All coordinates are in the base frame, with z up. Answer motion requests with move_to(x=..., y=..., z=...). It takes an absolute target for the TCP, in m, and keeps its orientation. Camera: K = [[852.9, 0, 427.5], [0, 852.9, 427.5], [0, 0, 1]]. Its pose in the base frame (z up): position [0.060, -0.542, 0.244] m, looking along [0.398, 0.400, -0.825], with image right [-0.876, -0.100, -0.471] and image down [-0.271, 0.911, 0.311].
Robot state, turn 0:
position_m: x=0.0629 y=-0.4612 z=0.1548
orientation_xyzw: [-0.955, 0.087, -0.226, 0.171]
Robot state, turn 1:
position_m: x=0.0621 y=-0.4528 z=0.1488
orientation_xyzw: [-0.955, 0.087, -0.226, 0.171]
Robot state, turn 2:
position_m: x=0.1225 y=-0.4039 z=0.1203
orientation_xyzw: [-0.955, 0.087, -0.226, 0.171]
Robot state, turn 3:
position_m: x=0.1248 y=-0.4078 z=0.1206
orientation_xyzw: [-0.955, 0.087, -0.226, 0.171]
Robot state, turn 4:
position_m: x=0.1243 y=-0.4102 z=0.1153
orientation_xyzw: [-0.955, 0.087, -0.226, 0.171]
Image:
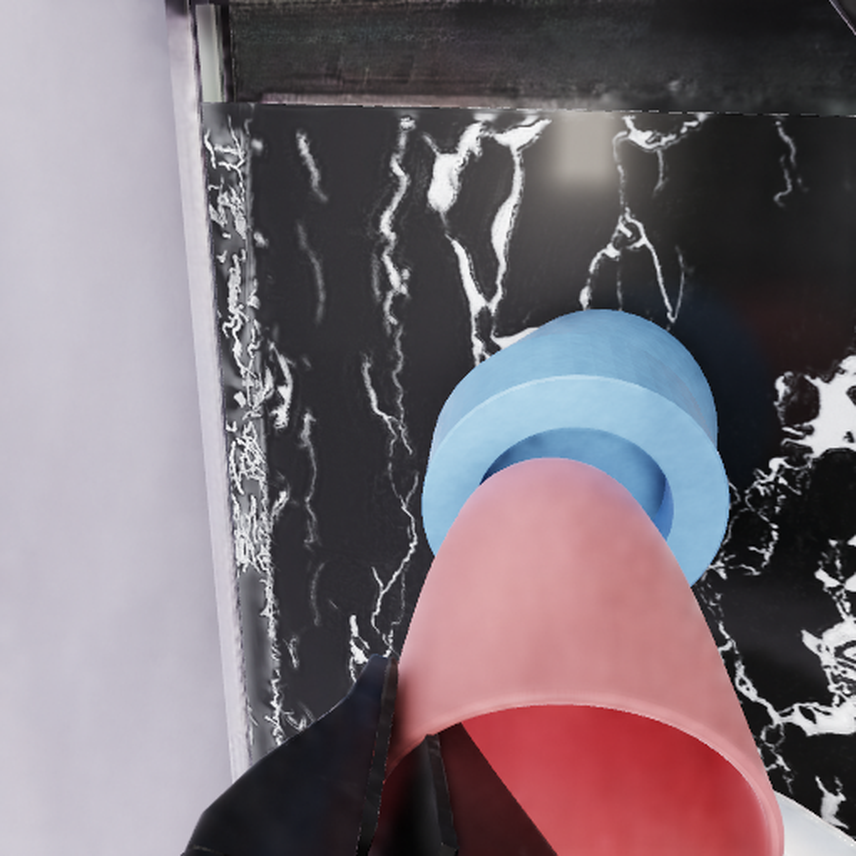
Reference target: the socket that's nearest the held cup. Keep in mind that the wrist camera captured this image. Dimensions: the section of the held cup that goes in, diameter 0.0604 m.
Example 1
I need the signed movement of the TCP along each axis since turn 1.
x=0.0622 y=0.0426 z=-0.0335
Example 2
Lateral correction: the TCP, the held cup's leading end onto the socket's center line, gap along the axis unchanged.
move_to(x=0.1172, y=-0.4083, z=0.1121)
